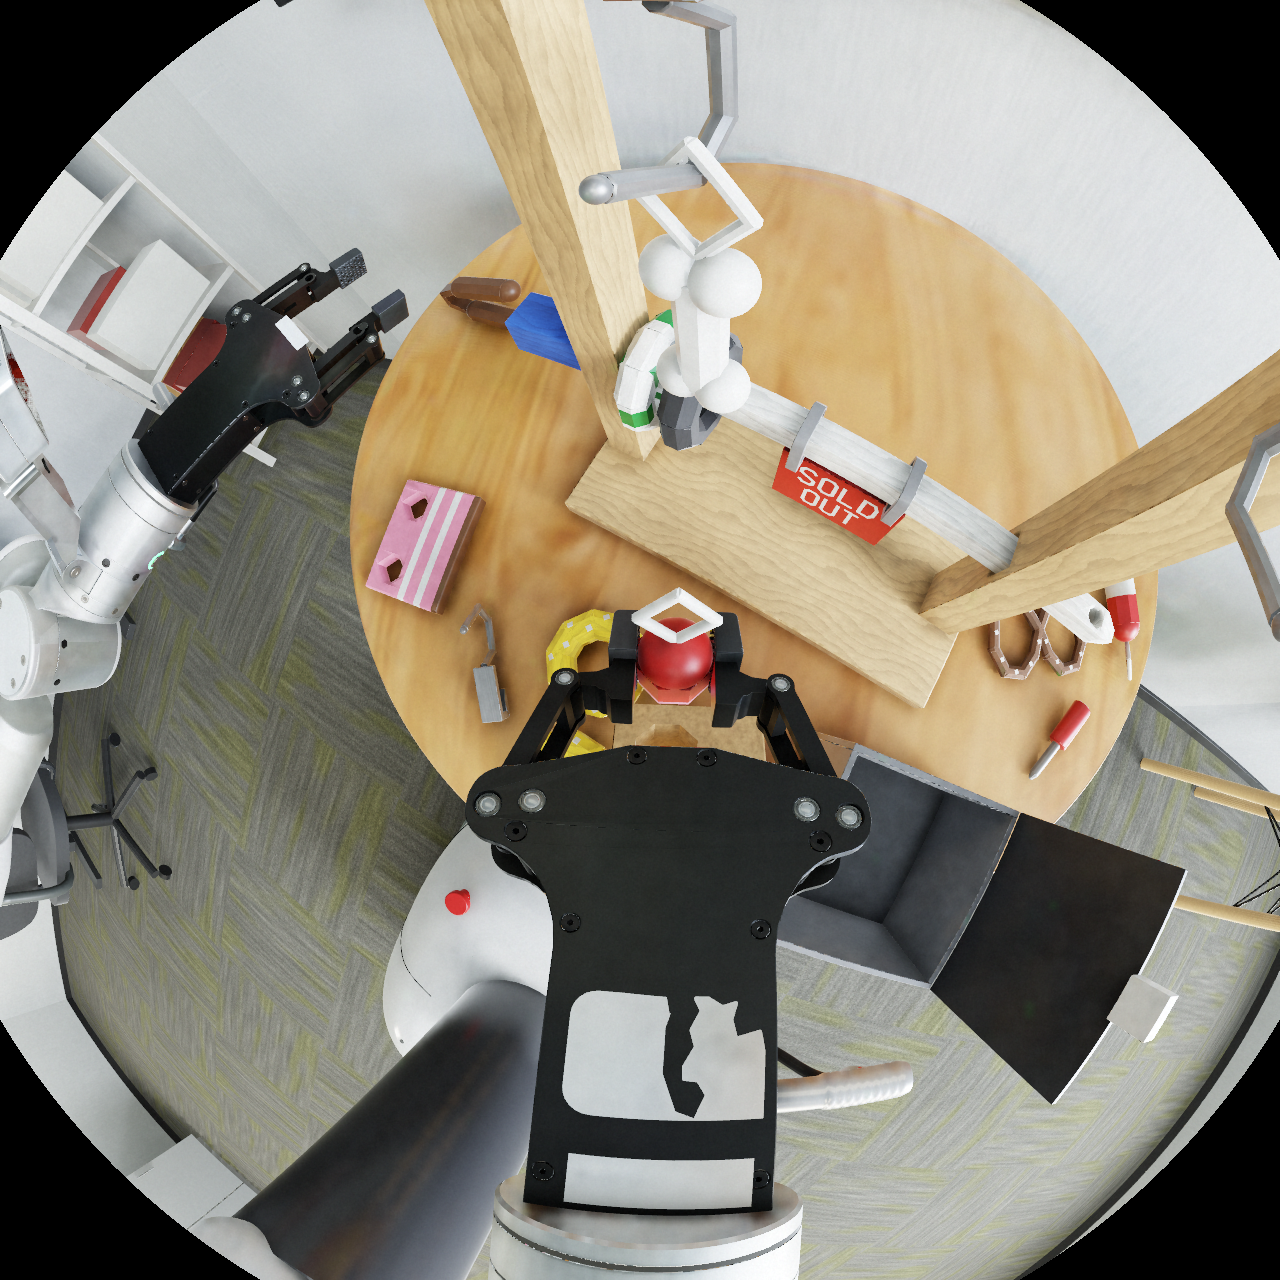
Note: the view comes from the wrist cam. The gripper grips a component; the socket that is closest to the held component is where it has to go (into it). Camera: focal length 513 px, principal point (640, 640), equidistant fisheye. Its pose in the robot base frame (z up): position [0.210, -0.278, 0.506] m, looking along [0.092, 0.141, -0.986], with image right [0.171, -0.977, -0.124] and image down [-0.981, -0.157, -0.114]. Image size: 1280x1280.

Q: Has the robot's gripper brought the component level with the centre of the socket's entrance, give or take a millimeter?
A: no

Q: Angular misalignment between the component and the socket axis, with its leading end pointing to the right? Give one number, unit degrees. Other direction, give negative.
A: 0.4

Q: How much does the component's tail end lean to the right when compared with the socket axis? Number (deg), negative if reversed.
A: -0.4
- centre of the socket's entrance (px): (666, 751)
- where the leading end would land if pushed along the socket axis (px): (669, 731)

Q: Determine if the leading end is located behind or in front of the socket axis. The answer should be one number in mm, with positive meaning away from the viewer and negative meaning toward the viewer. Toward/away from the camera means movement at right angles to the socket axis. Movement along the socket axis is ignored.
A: 8

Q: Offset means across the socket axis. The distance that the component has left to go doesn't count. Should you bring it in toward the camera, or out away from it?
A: In toward the camera

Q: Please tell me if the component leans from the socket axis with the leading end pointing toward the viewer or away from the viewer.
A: away

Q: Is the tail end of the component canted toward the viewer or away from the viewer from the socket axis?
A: toward

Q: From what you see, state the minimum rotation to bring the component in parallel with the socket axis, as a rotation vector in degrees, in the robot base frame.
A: [-1, 16, 1]
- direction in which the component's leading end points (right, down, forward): [0.04, 0.43, 0.90]
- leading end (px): (674, 671)
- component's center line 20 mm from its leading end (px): (675, 644)
